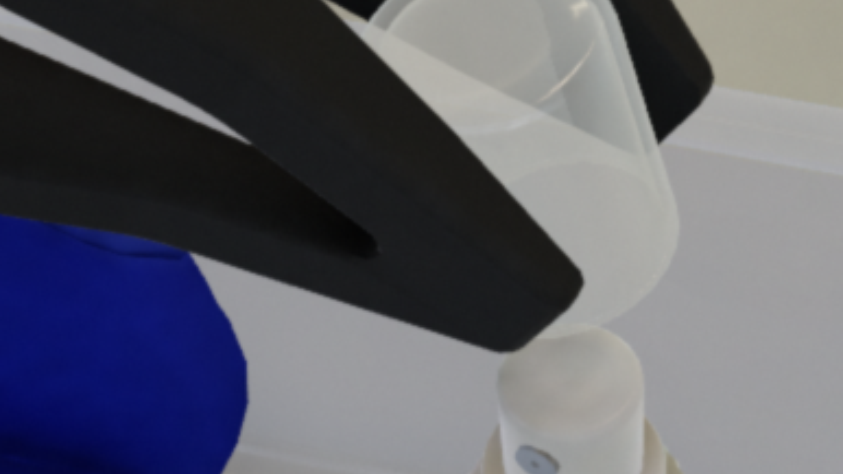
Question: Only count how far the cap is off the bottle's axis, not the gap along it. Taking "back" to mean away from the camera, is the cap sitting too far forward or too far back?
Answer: too far back
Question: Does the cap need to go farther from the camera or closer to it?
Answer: Closer to the camera, by 5.3 mm.
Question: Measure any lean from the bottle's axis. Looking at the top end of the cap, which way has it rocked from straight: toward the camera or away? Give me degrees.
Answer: Away from the camera, 2°
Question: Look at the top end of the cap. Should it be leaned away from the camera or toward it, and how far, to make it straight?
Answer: Toward the camera, 2 degrees
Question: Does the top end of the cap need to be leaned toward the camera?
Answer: Yes
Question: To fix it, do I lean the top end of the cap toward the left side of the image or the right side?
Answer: Right side
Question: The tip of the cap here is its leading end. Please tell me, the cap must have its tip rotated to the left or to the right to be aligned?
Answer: To the left.
